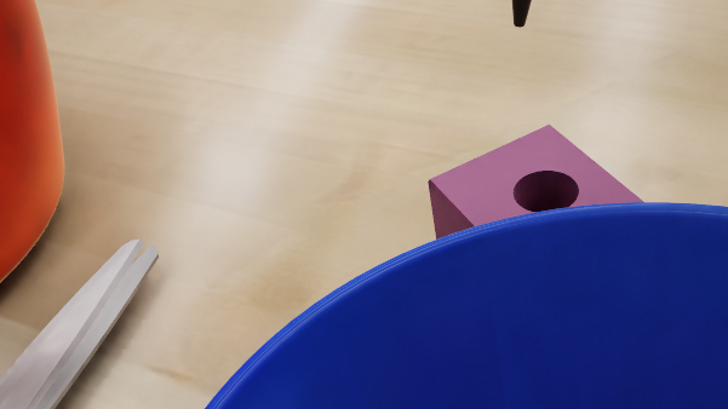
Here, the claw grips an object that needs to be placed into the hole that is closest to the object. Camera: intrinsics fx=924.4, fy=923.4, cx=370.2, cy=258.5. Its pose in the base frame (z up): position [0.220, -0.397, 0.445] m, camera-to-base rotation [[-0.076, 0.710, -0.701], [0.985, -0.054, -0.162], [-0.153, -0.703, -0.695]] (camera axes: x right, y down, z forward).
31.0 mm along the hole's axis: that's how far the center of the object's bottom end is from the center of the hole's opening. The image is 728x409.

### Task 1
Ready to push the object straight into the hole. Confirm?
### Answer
No. Tilt the object's top 7° left and 3° away from the camera, pivoting on its bottom. Move the object 3.0 mm right. Then guide it straight in.

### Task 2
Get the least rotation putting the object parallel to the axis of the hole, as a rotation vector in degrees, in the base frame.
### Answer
[7, -3, 0]

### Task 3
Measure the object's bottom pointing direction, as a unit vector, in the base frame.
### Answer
[-0.06, -0.12, -0.99]

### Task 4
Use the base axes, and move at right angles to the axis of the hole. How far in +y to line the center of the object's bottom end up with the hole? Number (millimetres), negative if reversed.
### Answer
+2.9
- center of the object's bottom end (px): [519, 23]
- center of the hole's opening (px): [545, 191]
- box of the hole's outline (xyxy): [513, 170, 578, 213]
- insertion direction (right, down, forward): [0.15, 0.70, 0.70]
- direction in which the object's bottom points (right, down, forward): [0.04, 0.66, 0.75]
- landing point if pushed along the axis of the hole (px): [527, 191]
